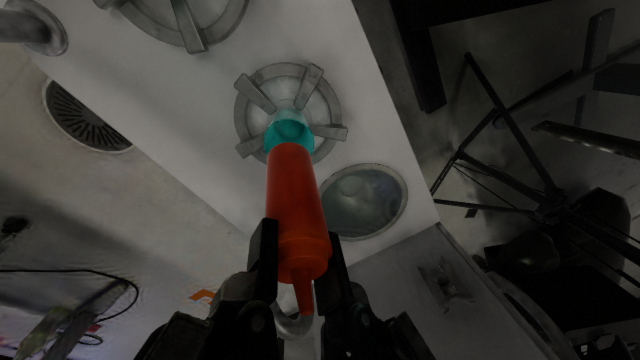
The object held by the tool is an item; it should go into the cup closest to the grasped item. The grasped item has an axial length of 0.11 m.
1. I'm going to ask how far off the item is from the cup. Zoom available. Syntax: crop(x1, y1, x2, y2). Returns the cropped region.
crop(140, 20, 460, 340)
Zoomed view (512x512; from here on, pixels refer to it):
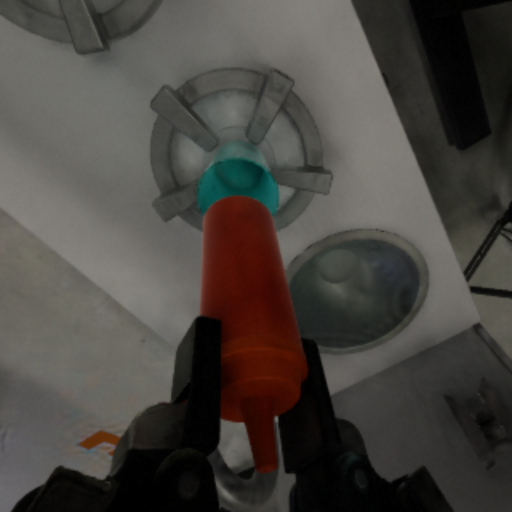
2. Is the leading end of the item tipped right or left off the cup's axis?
Left
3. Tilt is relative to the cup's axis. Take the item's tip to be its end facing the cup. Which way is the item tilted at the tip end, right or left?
Left
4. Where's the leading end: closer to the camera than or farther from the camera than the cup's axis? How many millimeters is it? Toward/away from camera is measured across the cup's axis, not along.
0.1 mm closer
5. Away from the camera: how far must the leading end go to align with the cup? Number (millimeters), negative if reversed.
0.1
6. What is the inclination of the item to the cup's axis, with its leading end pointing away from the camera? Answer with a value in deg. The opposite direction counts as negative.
-12
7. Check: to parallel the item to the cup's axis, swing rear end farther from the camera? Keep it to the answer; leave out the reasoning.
No
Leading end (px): (238, 223)
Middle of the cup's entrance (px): (238, 198)
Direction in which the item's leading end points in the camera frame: [-0.11, -0.68, 0.73]
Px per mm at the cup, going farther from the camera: 1.6
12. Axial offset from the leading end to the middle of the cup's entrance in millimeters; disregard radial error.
Hard to tell from this far: roughly 23 to 45 mm. A closer look would help.
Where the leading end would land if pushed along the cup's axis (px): (239, 198)
